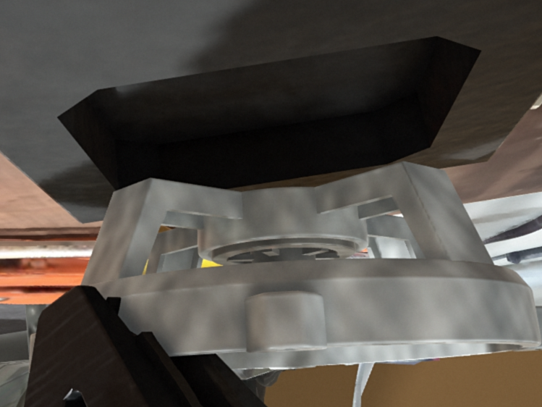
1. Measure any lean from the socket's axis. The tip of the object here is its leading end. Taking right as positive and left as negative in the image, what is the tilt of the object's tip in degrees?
5°
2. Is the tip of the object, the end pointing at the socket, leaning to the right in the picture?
Yes
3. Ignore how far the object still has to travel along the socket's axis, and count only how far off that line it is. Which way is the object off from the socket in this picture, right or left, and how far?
Left, 0.7 mm
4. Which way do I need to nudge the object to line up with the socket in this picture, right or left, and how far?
Right, 0.7 mm
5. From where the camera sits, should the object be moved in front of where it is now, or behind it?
in front
